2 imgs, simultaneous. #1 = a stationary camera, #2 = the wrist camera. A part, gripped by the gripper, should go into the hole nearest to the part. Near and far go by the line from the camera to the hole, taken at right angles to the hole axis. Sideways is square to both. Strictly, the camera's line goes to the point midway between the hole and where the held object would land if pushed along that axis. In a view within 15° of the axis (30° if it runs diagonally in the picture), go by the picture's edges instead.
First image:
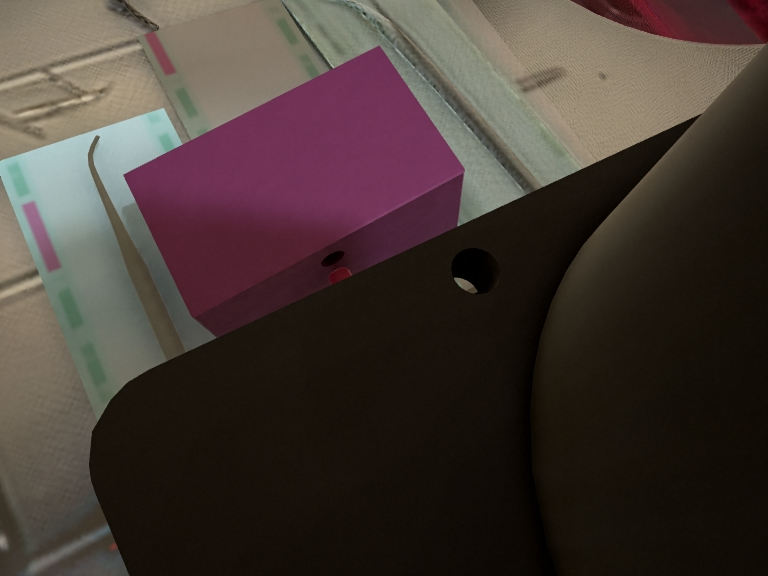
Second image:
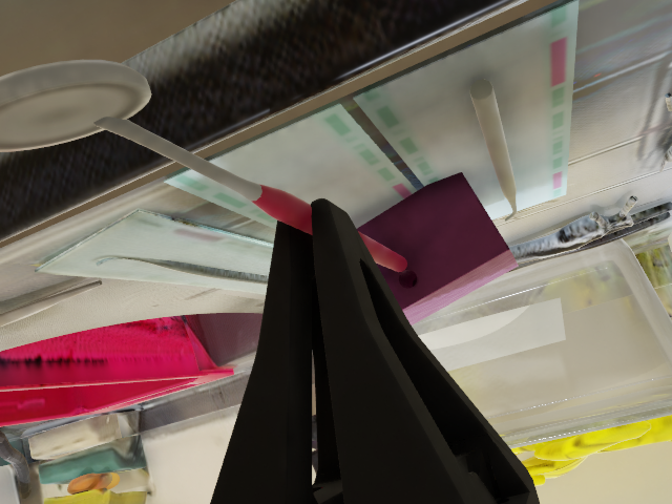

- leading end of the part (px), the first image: [337, 272]
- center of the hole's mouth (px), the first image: [332, 258]
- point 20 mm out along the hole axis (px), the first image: [373, 329]
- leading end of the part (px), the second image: [400, 264]
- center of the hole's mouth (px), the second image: [407, 278]
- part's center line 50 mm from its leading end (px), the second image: [347, 239]
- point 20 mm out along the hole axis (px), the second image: [391, 271]
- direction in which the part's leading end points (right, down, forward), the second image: [0.38, 0.15, 0.91]
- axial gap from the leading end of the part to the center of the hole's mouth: 2 mm
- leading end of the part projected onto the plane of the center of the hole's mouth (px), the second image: [401, 265]
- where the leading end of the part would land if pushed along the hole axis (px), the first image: [334, 267]
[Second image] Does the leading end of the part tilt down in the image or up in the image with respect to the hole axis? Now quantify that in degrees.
0 degrees
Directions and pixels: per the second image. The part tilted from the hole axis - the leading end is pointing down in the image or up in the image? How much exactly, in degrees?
0 degrees
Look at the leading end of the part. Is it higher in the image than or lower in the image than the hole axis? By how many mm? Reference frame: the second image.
higher, 3 mm
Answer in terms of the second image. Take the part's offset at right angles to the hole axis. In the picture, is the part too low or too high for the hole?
It's too high in the picture.
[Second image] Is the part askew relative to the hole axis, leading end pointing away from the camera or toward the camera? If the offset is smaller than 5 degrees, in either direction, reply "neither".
neither
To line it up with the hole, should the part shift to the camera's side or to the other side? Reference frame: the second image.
the camera's side
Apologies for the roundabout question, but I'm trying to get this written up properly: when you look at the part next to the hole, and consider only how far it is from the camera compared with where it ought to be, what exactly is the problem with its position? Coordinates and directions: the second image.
It's too far from the camera
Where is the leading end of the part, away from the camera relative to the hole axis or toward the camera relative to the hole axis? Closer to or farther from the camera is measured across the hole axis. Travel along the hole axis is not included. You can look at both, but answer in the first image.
away
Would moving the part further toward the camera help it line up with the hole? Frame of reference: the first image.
Yes
